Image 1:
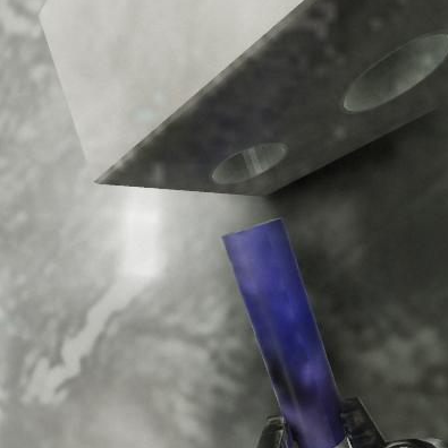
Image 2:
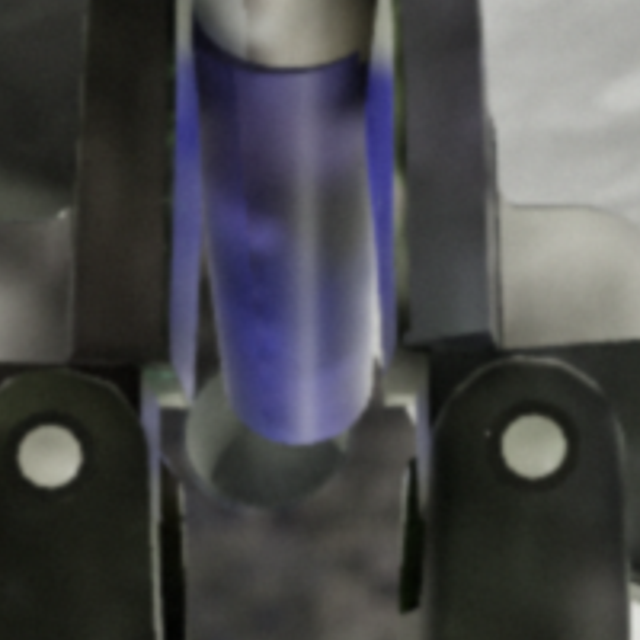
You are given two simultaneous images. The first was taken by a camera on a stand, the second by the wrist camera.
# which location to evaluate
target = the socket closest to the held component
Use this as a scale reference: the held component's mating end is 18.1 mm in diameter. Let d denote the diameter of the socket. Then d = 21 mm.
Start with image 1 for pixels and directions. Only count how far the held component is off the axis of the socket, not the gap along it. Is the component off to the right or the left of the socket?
It's off to the left.

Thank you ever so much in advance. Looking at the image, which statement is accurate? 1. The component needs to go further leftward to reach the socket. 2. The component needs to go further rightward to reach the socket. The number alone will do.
2

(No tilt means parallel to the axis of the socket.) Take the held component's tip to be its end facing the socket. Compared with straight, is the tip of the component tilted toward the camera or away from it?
The tip is tilted 8° toward the camera.

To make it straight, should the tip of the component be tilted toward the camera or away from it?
The tip should be tilted 8° away from the camera.

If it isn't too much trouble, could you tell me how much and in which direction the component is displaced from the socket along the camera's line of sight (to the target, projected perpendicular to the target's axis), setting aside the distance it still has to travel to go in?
0.9 mm away from the camera

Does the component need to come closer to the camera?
Yes.
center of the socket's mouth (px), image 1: [248, 165]
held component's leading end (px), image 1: [251, 225]
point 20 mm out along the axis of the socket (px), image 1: [273, 233]
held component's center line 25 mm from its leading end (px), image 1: [280, 308]
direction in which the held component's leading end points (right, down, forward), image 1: [-0.33, -0.94, -0.08]
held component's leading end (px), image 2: [298, 381]
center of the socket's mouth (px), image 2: [266, 430]
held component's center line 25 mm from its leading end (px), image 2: [287, 262]
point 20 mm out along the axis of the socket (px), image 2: [252, 373]
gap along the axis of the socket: 15.6 mm
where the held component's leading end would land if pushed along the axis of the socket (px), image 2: [305, 424]
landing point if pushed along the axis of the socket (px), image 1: [232, 173]

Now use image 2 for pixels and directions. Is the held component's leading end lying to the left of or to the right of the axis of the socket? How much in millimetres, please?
right, 5.1 mm

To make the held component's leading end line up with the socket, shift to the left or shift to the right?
left
